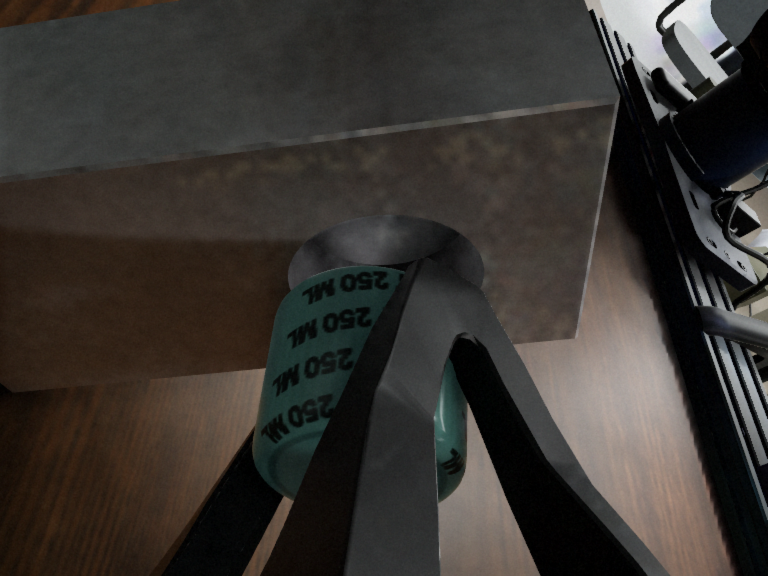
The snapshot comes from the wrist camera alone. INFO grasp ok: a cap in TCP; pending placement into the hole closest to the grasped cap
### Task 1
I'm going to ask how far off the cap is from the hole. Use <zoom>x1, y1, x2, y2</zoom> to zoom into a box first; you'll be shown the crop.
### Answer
<zoom>230, 140, 600, 510</zoom>
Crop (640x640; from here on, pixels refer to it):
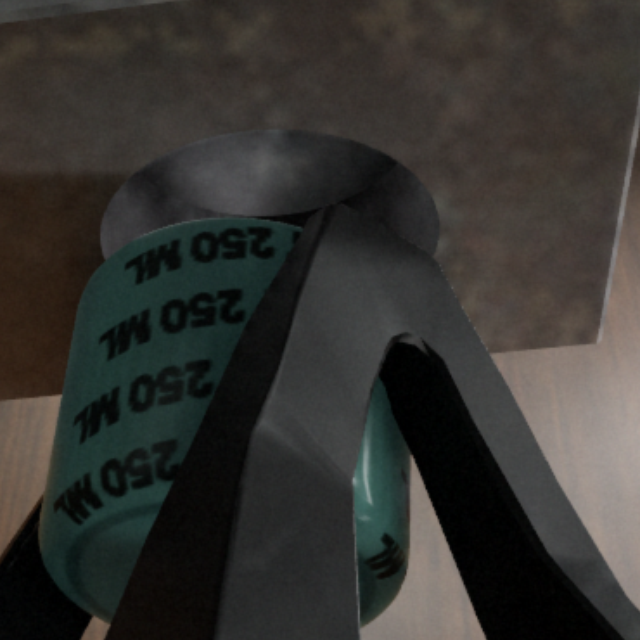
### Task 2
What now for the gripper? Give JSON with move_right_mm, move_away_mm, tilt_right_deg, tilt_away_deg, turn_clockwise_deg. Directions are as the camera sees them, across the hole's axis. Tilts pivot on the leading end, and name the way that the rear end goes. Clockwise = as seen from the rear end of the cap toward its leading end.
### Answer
{"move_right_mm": 2.8, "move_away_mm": -5.1, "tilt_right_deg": 5, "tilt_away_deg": 7, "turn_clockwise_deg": 0}
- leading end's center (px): (245, 325)
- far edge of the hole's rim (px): (271, 334)
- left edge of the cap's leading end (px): (82, 319)
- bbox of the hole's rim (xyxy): [100, 129, 439, 334]
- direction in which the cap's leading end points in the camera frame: [0.06, -0.73, 0.68]
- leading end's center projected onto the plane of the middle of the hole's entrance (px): (244, 273)
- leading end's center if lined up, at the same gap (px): (272, 296)
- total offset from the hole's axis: 0.0058 m
